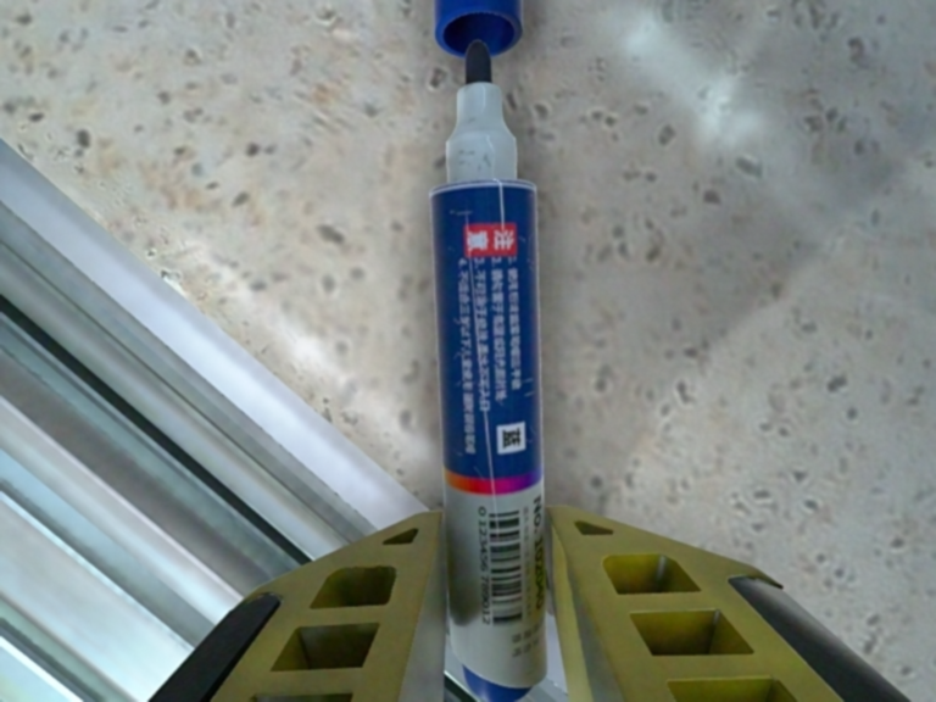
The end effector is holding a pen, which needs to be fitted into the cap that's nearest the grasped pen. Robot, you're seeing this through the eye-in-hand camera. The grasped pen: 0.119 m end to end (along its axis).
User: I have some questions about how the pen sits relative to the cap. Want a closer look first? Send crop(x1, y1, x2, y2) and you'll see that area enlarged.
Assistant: crop(370, 0, 650, 280)
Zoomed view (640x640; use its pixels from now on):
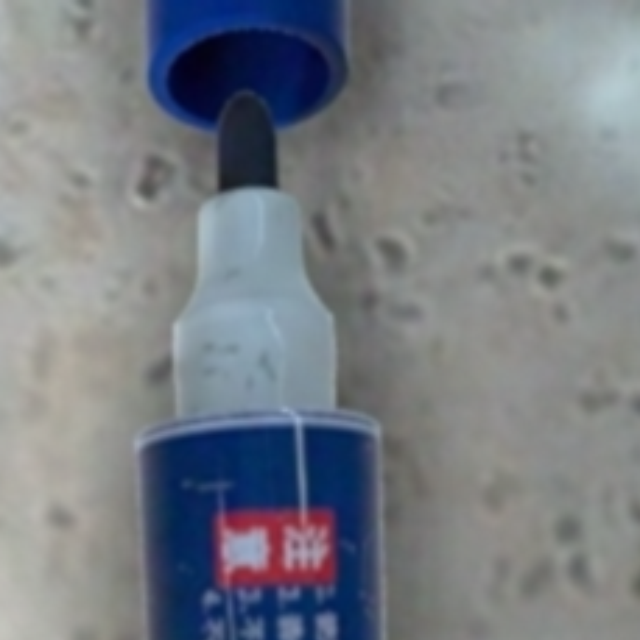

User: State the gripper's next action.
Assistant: Tilt the pen's tail end 3° nearer to the camera, pivoting on its leading end. Move the pen 5.0 mm further from the camera. Then slide it straight in.
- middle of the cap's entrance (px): [247, 82]
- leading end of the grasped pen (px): [244, 93]
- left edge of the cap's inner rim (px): [166, 86]
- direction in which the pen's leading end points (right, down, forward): [-0.04, -0.99, -0.15]
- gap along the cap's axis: 3.6 mm
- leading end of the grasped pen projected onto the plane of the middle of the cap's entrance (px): [243, 40]
